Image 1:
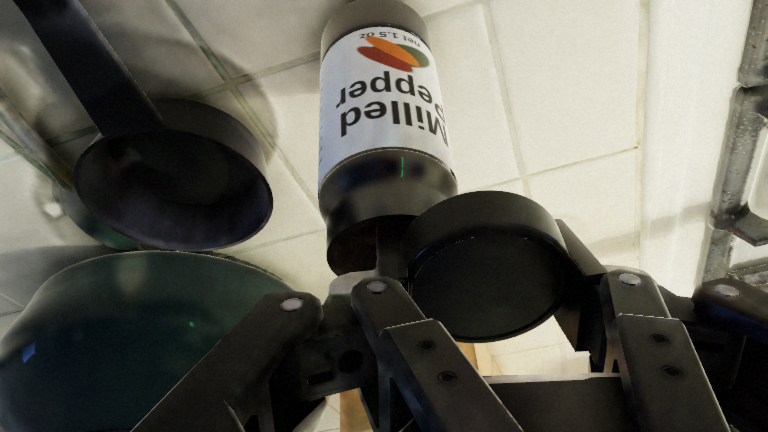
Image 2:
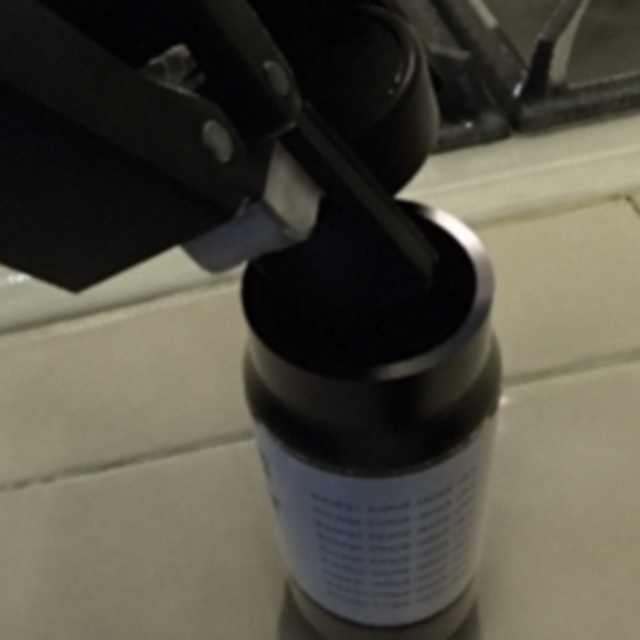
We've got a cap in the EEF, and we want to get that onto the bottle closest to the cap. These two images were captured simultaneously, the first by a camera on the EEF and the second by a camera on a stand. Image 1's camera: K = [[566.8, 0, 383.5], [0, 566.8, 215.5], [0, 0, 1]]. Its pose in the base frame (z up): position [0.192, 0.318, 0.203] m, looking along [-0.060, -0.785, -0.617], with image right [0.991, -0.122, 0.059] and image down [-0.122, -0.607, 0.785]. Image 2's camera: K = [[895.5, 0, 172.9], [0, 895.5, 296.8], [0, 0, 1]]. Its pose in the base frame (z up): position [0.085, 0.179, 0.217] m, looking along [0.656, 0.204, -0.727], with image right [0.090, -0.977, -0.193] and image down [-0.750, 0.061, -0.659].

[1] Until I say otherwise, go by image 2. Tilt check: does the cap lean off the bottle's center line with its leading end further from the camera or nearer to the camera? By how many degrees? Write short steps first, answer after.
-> Leading end at [306, 149]
10 mm back along its center line: [289, 104]
If it were straight, that would be at [301, 101]
The difference has a component of 0.0 px nearer to the camera
At about 3.69 px/mm, that's 0.0 / 3.69 = 0.0 mm
Its tail end leans asin(0.0 / 10) = 0° that way
Answer: 0°

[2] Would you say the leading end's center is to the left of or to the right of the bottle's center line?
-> left

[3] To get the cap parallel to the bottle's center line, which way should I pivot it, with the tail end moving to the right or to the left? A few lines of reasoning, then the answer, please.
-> Leading end at [306, 149]
10 mm back along its center line: [289, 104]
If it were straight, that would be at [301, 101]
The difference has a component of 12.9 px to the left
At about 6.18 px/mm, that's 12.9 / 6.18 = 2.1 mm
Its tail end leans asin(2.1 / 10) = 12° that way, so its leading end points to the right
Answer: right

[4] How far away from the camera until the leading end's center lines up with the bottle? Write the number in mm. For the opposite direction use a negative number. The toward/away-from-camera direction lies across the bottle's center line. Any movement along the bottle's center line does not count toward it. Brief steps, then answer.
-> Image 2: leading end at [306, 149], bottle at [363, 280]
Image 1: leading end at [478, 253], bottle at [393, 255]
Let g be the gap along the axis, d the offset away from image 2's camera, and s the offset to the right in image 2
s ≈ -7.3 mm
In image 2 it looks 23.1 mm out along the axis: 0.67 g + 0.74 d + 0.03 s = 23.1
In image 1 it looks 23.3 mm across the axis (right is positive): 1.0 d + 0.09 s = 23.3
Solving: g = 8.3 mm, d = 24.0 mm
Answer: -24.0

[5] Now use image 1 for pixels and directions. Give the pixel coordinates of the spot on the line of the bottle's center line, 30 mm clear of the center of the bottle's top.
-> [401, 349]

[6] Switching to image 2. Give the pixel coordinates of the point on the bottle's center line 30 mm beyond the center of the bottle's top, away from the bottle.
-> [354, 130]

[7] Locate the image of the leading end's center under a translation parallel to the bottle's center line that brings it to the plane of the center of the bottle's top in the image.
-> [310, 184]

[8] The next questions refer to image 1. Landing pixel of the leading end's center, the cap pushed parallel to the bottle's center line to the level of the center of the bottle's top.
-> [473, 230]

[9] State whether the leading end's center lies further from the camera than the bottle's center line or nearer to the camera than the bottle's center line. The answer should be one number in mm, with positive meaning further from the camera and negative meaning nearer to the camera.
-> -7.5

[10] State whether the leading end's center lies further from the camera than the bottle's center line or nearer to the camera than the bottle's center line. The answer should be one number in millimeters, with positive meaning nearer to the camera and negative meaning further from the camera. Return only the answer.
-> 7.5
